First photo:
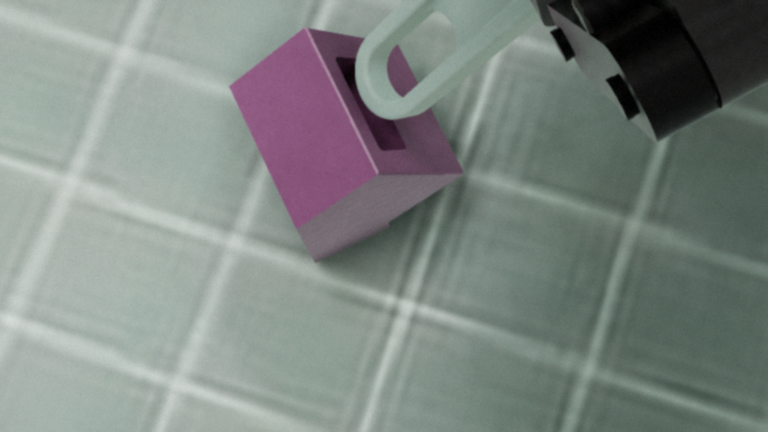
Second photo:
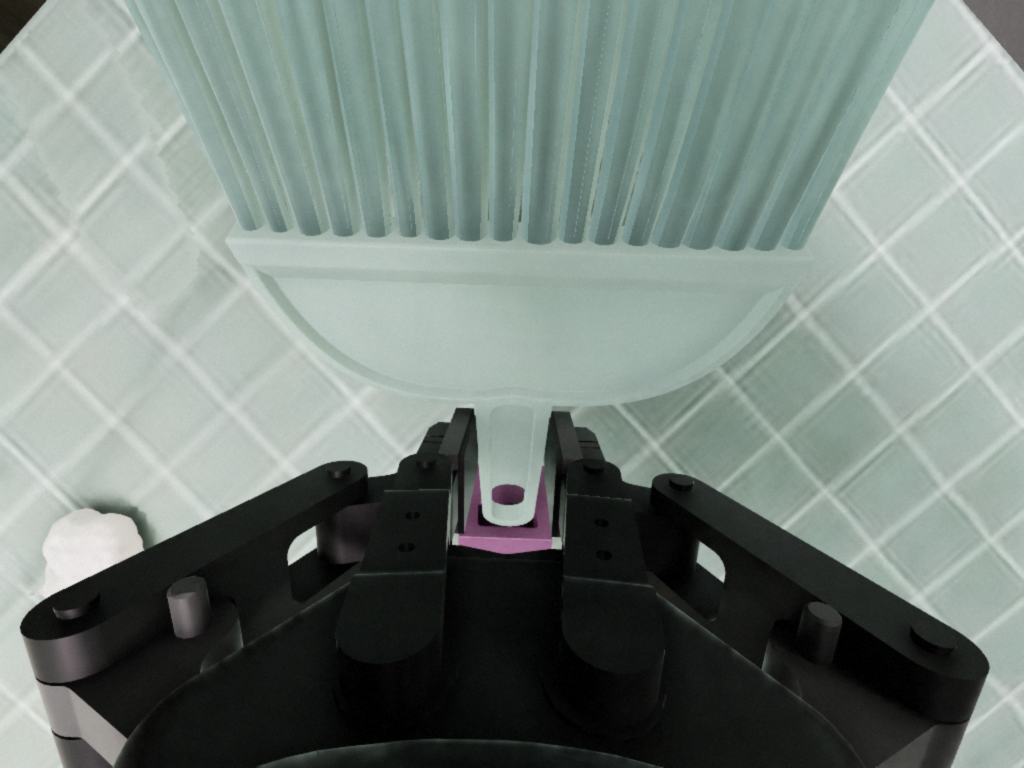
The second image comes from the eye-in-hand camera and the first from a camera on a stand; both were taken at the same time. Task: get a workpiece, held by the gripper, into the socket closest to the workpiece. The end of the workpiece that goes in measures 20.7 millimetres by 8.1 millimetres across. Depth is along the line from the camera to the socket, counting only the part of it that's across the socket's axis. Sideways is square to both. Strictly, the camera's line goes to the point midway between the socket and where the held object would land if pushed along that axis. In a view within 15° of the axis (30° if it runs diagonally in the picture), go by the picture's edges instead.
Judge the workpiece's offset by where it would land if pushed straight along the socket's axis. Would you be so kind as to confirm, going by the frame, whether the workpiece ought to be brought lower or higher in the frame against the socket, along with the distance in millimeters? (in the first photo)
Lower, 1.5 mm
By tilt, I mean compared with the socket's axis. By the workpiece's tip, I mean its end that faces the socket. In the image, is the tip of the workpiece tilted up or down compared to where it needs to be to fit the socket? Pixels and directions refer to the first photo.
down
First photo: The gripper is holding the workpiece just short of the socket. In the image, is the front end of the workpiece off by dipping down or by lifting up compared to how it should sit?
down
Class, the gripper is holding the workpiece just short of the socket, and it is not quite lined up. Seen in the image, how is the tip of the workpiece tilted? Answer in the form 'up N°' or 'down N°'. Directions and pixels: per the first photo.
down 5°
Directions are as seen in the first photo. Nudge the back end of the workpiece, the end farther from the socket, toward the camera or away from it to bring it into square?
Away from it
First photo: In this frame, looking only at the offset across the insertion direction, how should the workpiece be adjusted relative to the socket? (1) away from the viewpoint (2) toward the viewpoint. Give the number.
1
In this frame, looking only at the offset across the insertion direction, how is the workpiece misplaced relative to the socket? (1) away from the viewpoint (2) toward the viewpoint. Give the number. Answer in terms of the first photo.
2
